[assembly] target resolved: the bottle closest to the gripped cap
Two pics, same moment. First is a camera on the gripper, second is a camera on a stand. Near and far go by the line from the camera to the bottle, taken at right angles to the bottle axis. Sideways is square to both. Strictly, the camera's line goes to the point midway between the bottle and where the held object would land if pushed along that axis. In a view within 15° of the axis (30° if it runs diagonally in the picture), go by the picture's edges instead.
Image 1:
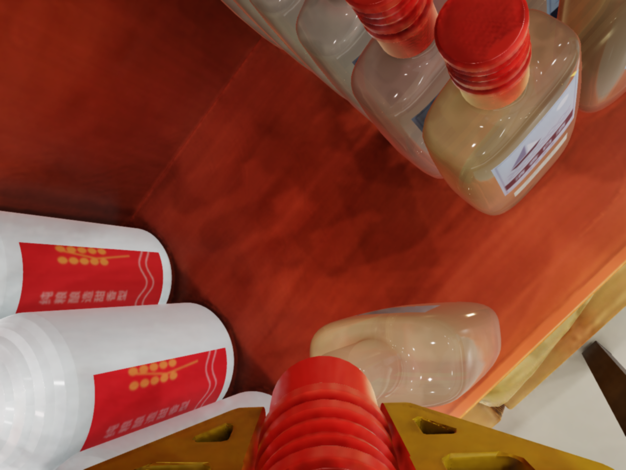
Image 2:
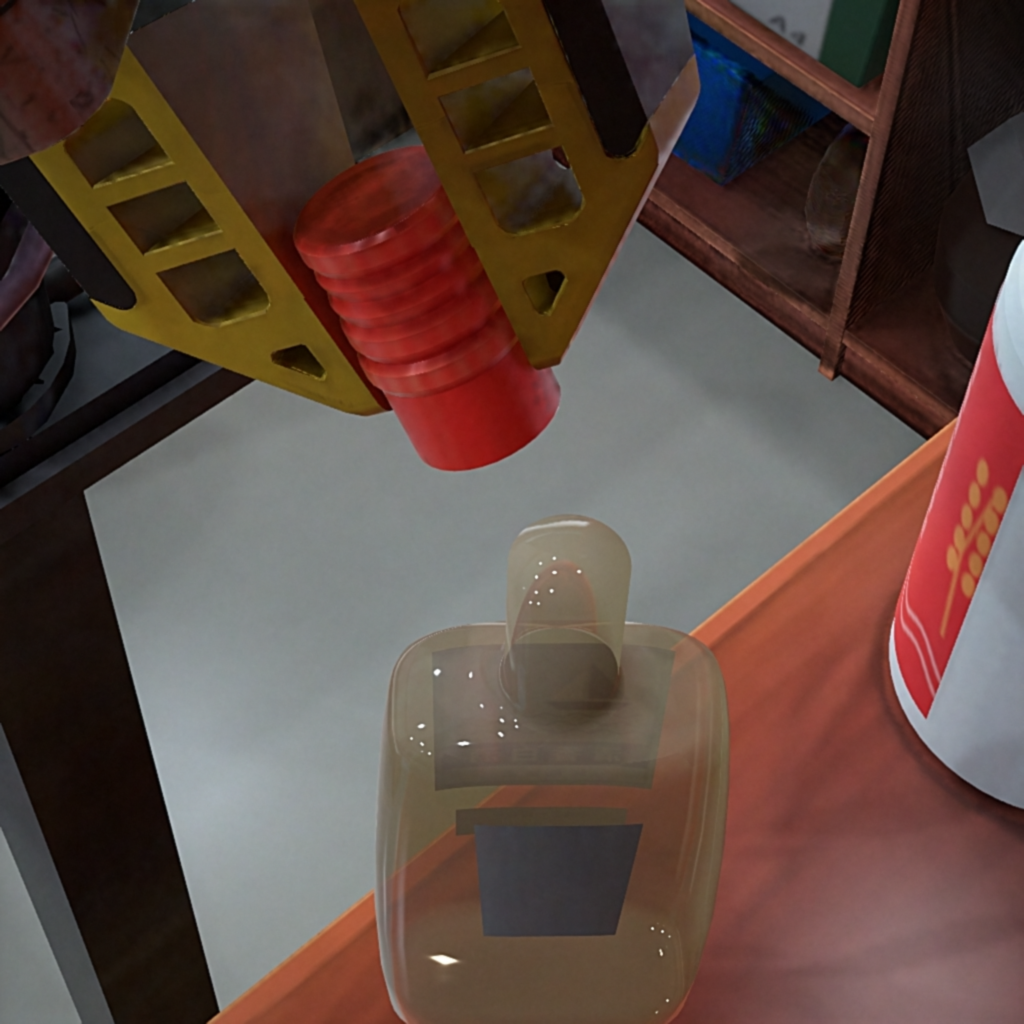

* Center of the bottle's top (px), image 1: (338, 384)
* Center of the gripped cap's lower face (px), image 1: (323, 404)
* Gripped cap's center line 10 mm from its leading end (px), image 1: (324, 431)
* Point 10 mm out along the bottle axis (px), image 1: (324, 391)
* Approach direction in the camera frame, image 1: [0.43, 0.08, 0.90]
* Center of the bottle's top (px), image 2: (569, 564)
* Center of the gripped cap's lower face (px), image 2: (489, 421)
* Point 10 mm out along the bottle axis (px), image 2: (572, 524)
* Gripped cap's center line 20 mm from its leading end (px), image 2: (427, 301)
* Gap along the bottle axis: 0.0377 m
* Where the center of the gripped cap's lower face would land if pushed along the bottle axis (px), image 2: (486, 582)
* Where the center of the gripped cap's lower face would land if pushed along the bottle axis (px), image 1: (380, 372)
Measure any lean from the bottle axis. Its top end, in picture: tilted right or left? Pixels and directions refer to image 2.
left
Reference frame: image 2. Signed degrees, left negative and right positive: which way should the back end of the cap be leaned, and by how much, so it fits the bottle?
+25°
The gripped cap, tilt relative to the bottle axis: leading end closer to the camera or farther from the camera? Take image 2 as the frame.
Closer
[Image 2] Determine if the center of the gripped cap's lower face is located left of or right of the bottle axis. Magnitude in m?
0.0122 m left
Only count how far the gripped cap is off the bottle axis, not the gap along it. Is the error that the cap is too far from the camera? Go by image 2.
No
